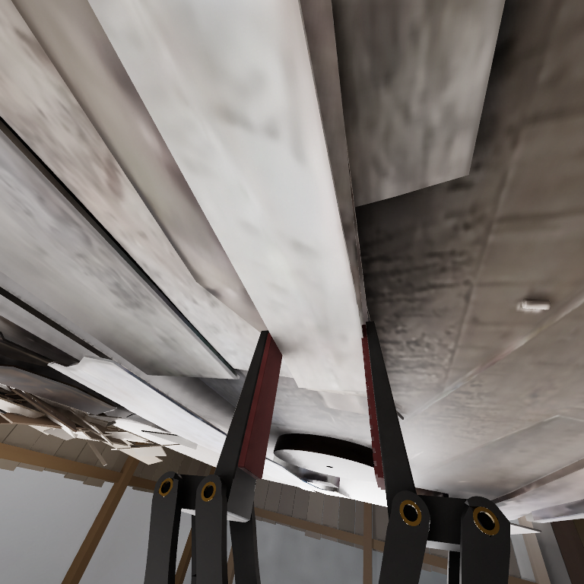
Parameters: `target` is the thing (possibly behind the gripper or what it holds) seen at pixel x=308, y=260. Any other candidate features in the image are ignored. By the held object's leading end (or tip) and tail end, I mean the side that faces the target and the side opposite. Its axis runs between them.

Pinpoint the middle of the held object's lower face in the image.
(292, 274)

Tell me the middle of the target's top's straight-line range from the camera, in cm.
13.7 cm

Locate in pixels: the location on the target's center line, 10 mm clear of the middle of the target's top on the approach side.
(305, 273)

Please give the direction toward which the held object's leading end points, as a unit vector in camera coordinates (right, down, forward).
[0.21, -0.72, 0.66]

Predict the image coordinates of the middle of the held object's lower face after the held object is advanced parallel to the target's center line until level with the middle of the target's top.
(301, 243)

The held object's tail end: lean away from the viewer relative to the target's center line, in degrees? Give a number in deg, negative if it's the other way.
-1

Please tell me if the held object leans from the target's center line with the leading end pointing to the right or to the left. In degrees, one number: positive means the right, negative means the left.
1

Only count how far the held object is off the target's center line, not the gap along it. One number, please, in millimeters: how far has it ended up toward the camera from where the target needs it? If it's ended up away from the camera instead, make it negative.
+10.0 mm

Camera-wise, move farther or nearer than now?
Farther
